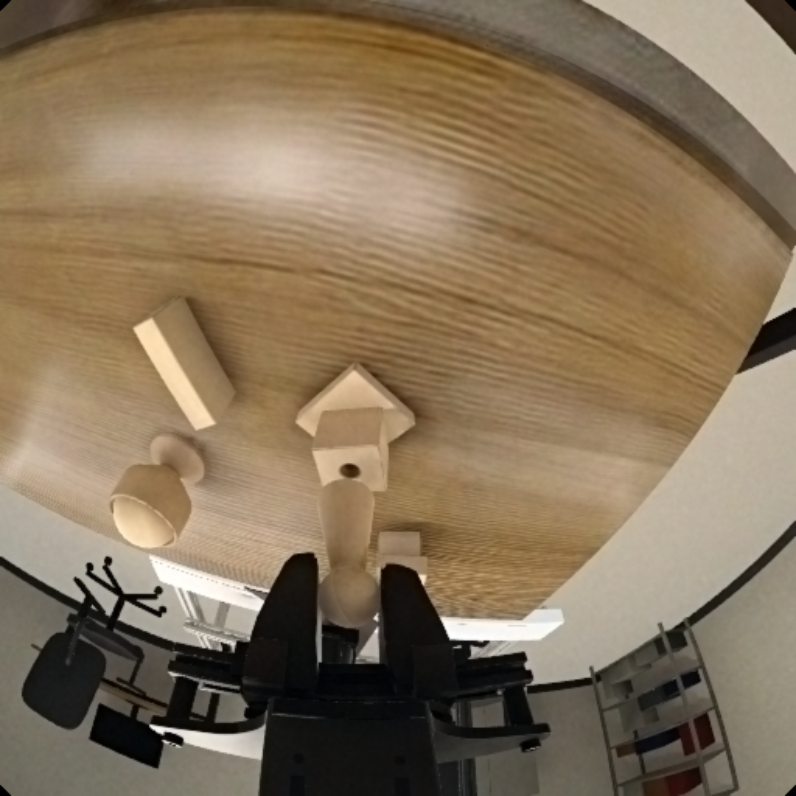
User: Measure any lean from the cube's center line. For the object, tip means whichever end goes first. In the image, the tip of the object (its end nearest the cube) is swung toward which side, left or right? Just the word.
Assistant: left

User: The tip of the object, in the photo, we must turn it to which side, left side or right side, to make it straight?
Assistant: right

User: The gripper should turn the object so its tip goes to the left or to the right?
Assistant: So the tip goes to the right.

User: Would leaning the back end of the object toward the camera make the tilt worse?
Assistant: Yes

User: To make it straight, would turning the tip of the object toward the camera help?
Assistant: Yes

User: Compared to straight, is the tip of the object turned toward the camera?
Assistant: No
